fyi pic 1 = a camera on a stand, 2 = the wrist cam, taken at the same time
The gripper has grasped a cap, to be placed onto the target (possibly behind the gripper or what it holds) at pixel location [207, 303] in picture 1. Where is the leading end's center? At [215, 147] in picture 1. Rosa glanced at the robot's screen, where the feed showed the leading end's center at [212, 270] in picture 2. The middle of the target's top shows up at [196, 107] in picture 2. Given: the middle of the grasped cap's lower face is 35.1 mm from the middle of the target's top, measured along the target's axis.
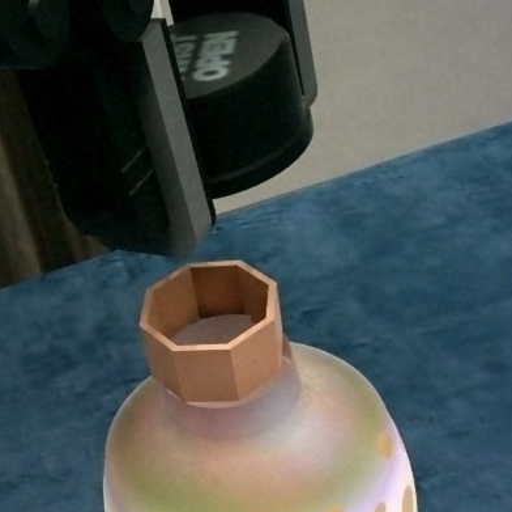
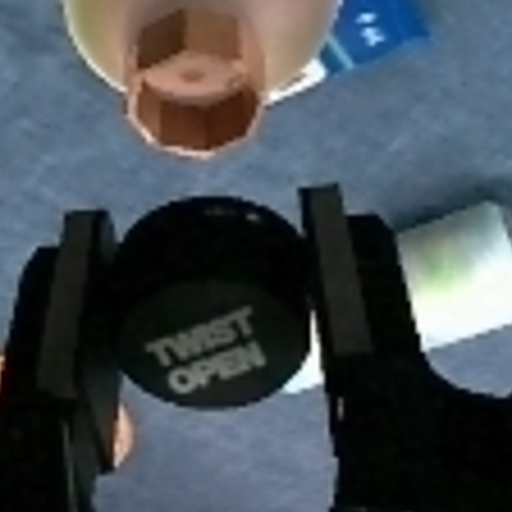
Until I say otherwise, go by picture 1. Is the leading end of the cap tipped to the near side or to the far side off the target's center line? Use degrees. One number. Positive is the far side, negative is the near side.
-3.8
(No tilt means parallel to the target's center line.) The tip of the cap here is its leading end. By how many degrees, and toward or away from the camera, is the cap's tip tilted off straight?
3.8 degrees, toward the camera.
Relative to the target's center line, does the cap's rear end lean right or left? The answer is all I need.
left
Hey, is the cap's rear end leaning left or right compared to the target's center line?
left
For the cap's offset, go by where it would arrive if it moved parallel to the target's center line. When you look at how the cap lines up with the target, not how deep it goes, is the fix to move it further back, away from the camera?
Yes
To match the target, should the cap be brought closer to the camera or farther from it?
Farther
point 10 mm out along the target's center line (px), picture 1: [200, 262]
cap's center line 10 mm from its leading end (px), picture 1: [202, 94]
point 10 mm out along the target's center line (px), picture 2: [196, 143]
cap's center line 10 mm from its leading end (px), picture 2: [212, 315]
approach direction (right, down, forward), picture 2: [0.02, -0.65, 0.76]
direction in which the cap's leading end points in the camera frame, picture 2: [0.03, -0.56, 0.82]
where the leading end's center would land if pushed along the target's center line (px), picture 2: [209, 129]
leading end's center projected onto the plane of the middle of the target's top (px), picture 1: [240, 304]
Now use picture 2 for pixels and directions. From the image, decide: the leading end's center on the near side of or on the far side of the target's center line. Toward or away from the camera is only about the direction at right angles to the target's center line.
far side
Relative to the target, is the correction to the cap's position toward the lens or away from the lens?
Toward the lens
